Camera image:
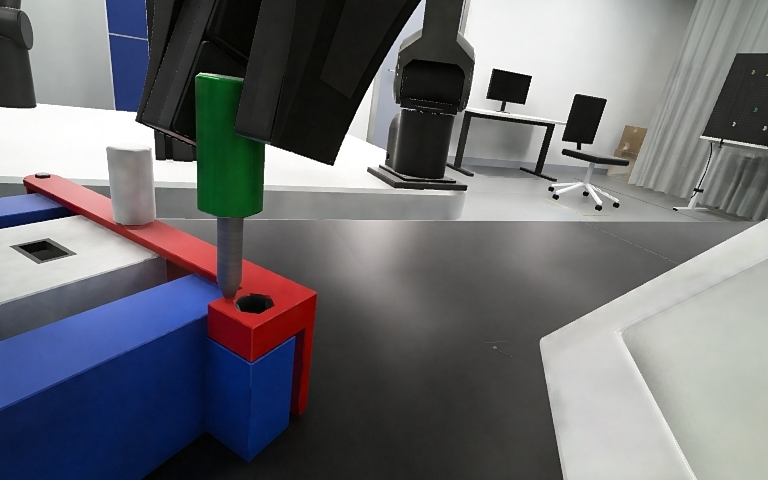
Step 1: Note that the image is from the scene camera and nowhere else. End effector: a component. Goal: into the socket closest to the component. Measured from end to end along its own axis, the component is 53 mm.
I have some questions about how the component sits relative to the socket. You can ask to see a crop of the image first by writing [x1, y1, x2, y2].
[130, 200, 300, 370]
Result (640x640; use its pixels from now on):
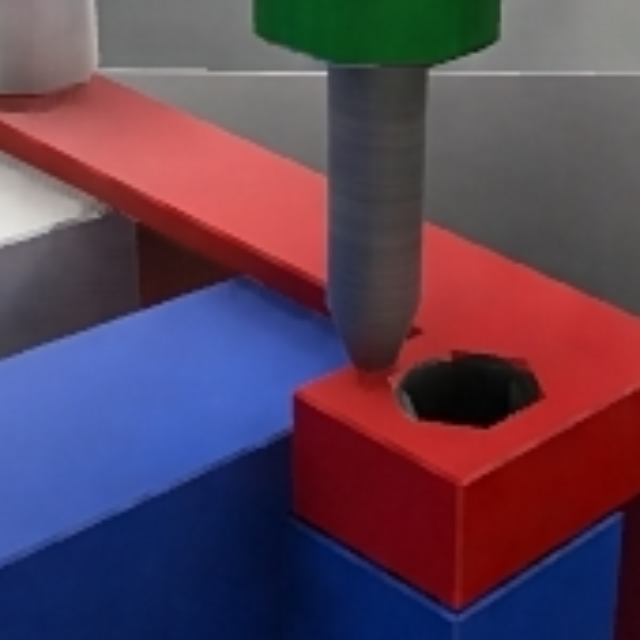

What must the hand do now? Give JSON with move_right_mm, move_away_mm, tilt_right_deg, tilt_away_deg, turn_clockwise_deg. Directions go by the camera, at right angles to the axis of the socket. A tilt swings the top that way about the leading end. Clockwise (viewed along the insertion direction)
{"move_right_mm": 6.1, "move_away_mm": -2.6, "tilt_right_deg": 0, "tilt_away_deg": 1, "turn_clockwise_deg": 0}

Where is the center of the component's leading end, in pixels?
(373, 363)

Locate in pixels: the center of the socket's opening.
(467, 387)

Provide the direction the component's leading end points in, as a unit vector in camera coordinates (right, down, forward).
[-0.15, 0.92, 0.37]

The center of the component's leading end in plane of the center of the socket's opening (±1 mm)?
yes

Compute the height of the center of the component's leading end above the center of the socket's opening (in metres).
0.0006 m

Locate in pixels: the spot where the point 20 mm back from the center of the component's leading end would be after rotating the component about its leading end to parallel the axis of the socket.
(375, 90)

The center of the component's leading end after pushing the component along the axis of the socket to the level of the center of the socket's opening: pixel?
(373, 371)
